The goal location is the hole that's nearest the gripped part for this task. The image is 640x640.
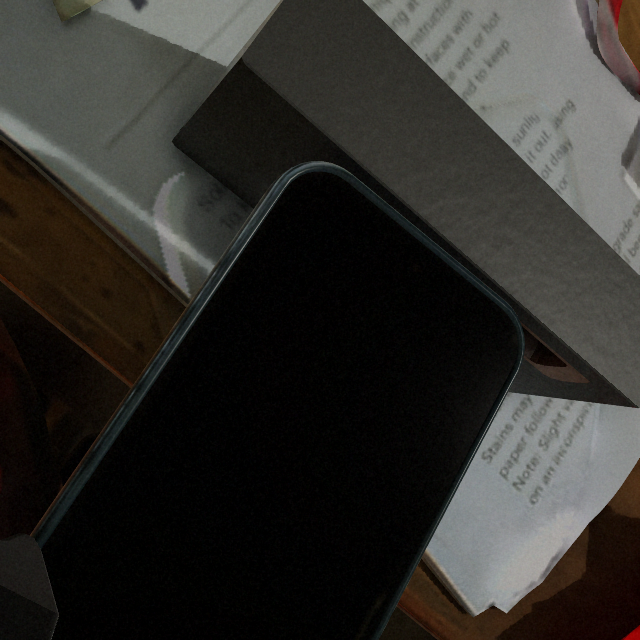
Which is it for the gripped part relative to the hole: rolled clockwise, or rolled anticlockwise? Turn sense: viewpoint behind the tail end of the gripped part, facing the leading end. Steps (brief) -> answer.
Across its leading end, its midline runs from [326, 161] to [511, 313]
Matched to the hole, that would run from [329, 159] to [507, 313]
So it's rolled about 3° anticlockwise
Answer: anticlockwise
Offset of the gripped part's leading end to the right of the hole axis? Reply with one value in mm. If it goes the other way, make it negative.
-14.3
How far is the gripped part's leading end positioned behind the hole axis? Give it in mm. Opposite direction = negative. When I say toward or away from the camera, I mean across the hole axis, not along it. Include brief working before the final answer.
Leading end at [424, 241], hole at [459, 286]
Gap along the axis ≈ 3.2 mm
Pushed straight in, it lands at [430, 231]
Its miss has a component of 34.1 px toward the viewer
Scale that way ≈ 1.51 px/mm
Offset = 34.1 / 1.51 = 22.6 mm
Answer: -22.6
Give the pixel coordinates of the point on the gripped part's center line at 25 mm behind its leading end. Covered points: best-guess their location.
[376, 321]
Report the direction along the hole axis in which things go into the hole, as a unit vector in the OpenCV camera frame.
[0.51, -0.82, 0.25]
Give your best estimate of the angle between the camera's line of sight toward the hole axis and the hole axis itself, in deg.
67
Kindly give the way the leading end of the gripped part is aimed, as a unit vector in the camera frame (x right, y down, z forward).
[0.51, -0.82, 0.24]
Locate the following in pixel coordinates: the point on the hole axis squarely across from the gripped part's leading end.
[454, 295]
